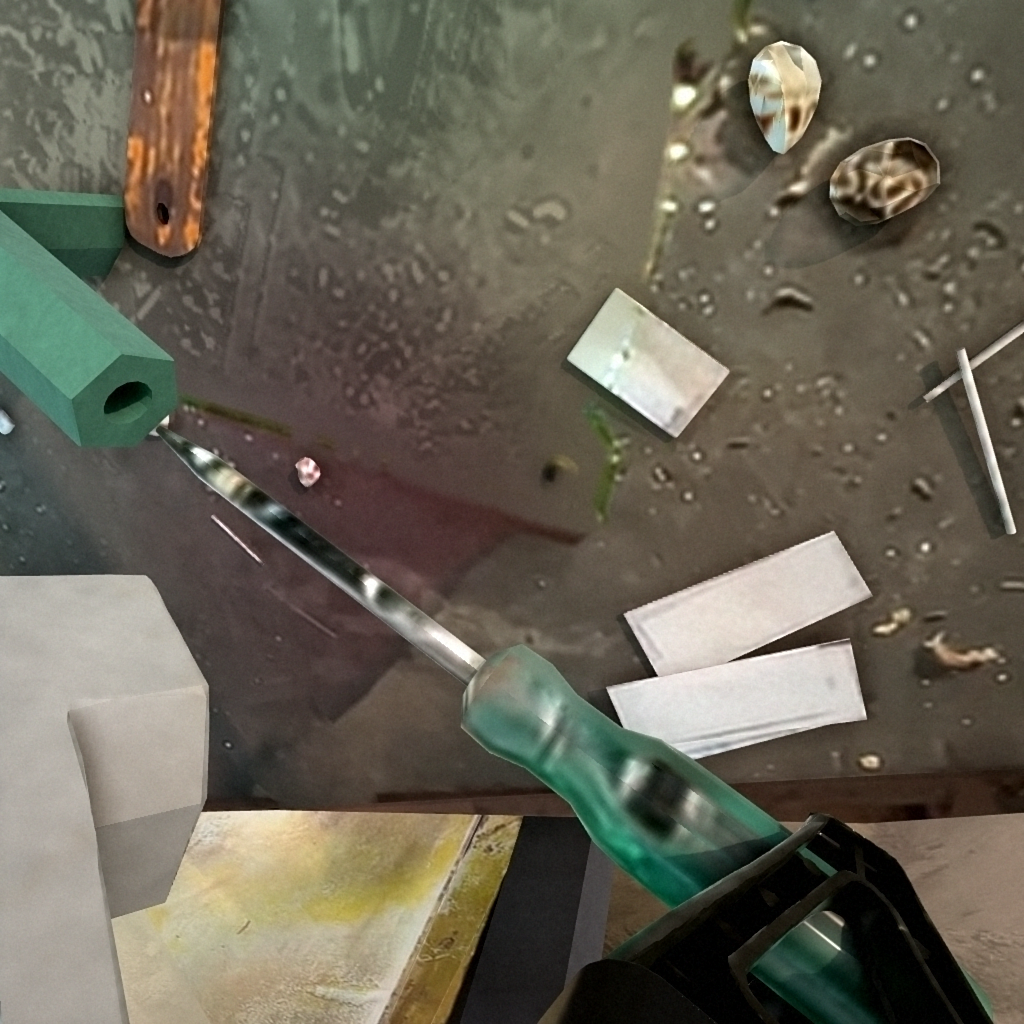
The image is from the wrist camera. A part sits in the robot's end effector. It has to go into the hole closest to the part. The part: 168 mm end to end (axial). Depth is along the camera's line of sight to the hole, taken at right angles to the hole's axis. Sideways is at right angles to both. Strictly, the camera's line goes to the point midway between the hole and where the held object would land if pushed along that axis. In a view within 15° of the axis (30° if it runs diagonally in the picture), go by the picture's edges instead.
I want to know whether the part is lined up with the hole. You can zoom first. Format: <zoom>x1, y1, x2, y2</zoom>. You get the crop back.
<zoom>80, 300, 310, 530</zoom>
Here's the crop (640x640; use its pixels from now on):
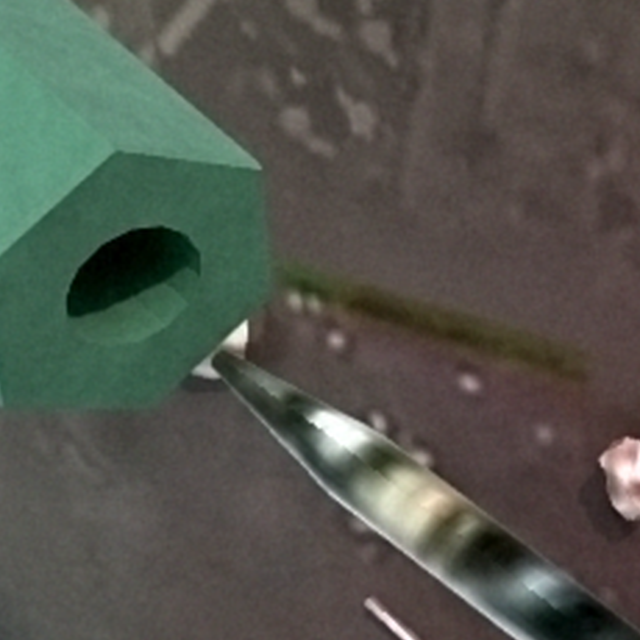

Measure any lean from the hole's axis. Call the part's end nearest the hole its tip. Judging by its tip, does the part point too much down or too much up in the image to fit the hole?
down

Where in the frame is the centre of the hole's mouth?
(135, 287)

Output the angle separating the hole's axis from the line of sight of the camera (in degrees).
49°

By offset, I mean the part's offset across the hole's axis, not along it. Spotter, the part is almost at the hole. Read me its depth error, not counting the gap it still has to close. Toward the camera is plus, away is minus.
-9.6 mm

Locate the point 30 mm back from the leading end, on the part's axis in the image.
(521, 591)

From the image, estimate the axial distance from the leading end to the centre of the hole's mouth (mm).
1.1 mm

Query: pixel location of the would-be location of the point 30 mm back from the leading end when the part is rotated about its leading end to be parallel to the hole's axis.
(501, 614)

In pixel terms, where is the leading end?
(220, 360)

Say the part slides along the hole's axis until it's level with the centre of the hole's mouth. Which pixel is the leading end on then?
(210, 351)

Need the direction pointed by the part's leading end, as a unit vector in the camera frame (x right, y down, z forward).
[-0.80, -0.55, 0.26]
